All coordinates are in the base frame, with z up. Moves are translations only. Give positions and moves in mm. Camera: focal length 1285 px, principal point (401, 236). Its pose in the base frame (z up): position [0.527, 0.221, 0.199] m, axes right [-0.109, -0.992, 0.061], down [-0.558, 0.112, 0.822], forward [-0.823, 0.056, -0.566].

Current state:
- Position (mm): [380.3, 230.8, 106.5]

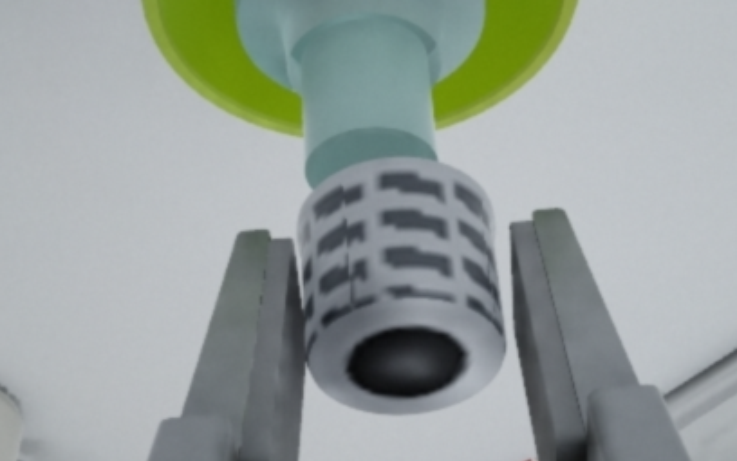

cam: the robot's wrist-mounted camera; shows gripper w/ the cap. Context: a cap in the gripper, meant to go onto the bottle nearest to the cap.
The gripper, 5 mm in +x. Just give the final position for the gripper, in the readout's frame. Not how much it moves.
[385.3, 230.8, 106.5]
